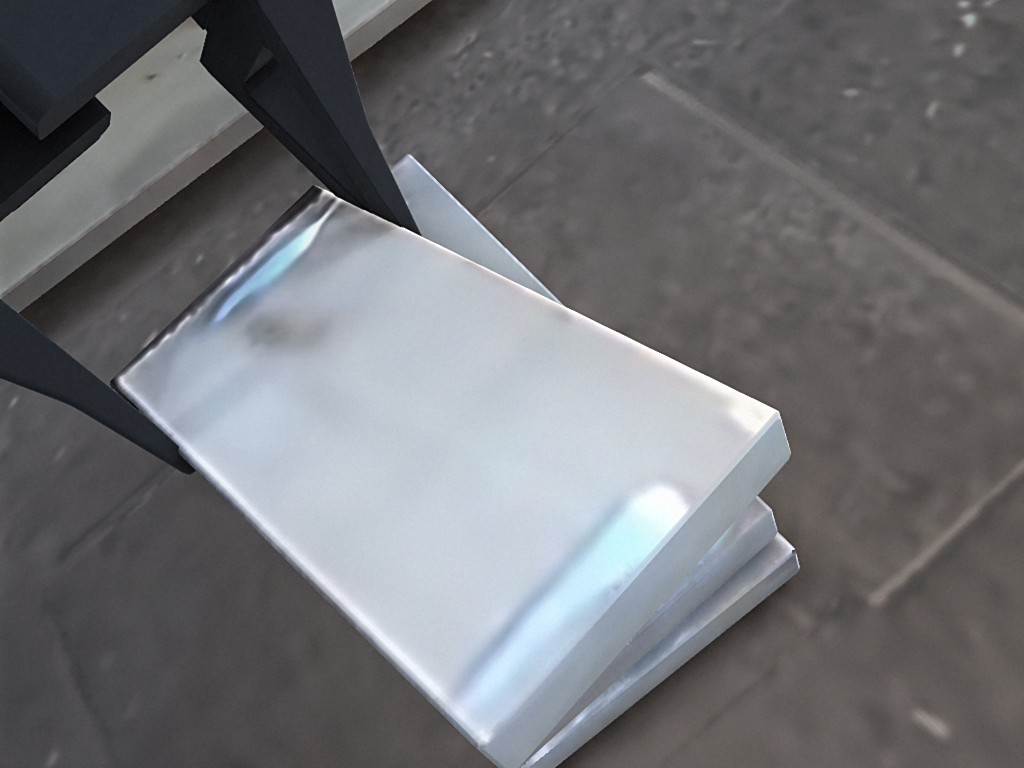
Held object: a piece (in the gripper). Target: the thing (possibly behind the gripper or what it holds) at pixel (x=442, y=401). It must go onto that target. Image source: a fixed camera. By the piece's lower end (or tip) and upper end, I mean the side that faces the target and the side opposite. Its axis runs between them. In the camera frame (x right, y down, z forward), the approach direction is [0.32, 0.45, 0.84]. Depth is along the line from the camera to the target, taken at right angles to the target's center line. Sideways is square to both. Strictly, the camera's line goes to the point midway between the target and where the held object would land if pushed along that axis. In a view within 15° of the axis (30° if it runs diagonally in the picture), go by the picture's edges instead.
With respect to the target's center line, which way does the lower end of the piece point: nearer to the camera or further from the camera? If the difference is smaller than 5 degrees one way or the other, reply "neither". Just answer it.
nearer

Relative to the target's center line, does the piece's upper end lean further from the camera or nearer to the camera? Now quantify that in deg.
further, 10 degrees

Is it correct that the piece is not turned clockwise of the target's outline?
Yes

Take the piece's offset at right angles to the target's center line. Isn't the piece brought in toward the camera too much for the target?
Yes

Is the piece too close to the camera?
Yes.

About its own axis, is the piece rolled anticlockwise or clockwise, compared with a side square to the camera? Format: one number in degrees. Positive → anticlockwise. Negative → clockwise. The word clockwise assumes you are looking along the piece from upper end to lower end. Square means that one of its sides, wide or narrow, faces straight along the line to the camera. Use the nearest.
+12

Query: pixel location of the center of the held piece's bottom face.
(405, 428)

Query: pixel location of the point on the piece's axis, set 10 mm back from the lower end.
(385, 402)

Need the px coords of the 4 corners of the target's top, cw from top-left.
(200, 320), (409, 150), (780, 515), (492, 763)

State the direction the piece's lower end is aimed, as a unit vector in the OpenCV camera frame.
[0.36, 0.59, 0.72]

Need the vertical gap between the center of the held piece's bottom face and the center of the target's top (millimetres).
17.2 mm

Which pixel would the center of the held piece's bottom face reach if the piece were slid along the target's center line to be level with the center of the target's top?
(434, 457)

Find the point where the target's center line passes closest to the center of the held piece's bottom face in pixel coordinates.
(415, 370)

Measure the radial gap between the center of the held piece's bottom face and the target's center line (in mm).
15.0 mm

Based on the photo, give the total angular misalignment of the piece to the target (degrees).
11 degrees
